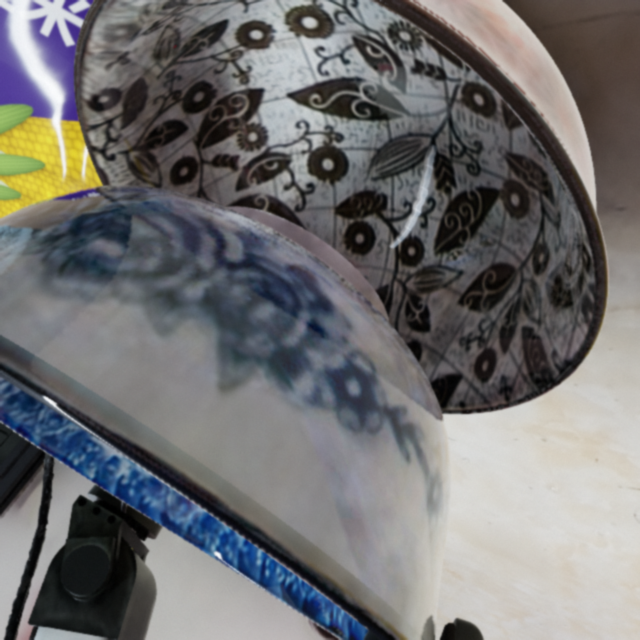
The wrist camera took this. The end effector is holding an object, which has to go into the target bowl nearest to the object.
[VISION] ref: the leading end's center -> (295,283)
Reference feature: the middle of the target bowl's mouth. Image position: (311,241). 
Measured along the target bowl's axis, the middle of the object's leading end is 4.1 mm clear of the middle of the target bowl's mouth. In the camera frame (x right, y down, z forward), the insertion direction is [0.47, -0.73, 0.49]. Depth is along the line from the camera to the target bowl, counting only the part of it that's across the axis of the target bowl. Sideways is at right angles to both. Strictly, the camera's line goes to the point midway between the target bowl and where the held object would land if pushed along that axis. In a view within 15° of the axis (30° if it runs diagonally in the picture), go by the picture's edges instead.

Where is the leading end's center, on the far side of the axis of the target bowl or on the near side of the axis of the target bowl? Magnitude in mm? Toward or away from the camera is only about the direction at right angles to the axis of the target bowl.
10.8 mm to the far side
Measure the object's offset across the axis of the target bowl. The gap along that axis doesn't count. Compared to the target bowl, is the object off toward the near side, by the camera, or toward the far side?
Toward the far side, 10.8 mm.
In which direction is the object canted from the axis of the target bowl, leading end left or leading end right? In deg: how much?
0°
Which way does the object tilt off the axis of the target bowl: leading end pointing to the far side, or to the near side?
Near side
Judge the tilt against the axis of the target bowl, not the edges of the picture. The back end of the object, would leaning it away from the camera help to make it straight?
No
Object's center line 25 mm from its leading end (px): (232,373)
